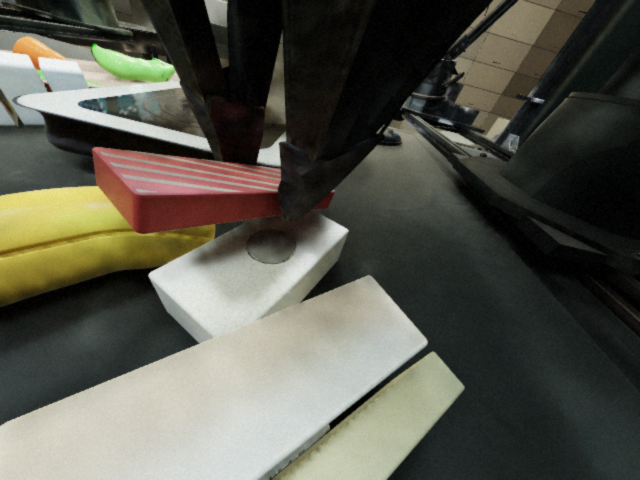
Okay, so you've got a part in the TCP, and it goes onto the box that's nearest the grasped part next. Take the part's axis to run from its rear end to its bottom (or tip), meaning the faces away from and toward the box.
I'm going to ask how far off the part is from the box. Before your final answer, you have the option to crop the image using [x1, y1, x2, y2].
[30, 100, 380, 450]
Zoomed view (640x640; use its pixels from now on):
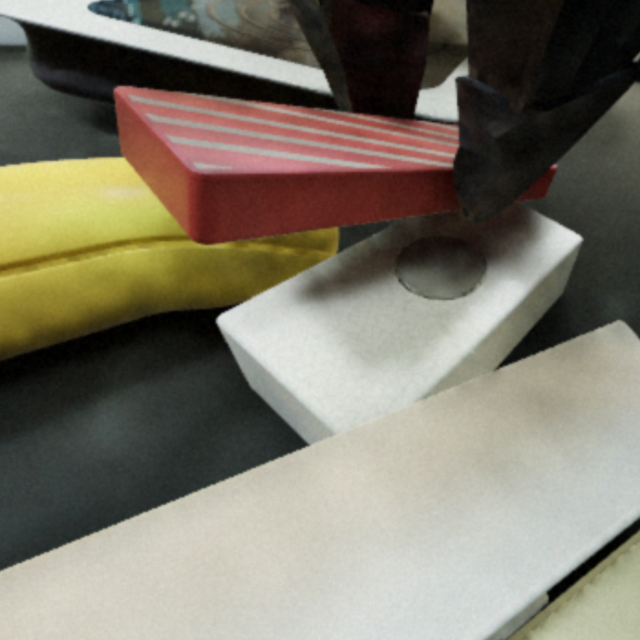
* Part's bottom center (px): [404, 183]
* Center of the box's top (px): [442, 264]
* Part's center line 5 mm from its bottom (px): [409, 160]
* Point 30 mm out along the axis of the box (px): [452, 127]
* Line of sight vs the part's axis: 68°
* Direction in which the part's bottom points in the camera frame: [-0.36, 0.83, 0.44]
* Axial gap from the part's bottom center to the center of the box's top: 12.5 mm
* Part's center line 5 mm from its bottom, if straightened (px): [403, 161]
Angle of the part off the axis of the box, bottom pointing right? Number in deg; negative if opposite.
-12
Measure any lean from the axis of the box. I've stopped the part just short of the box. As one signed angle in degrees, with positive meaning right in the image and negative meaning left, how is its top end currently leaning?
12°
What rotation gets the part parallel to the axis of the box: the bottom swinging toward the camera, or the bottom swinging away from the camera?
Away
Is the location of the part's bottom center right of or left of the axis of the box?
Left
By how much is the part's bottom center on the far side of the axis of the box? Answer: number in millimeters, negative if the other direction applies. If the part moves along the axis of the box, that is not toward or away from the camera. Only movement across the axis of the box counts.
10.3
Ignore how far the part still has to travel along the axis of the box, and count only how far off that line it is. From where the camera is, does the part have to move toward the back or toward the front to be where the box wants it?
front
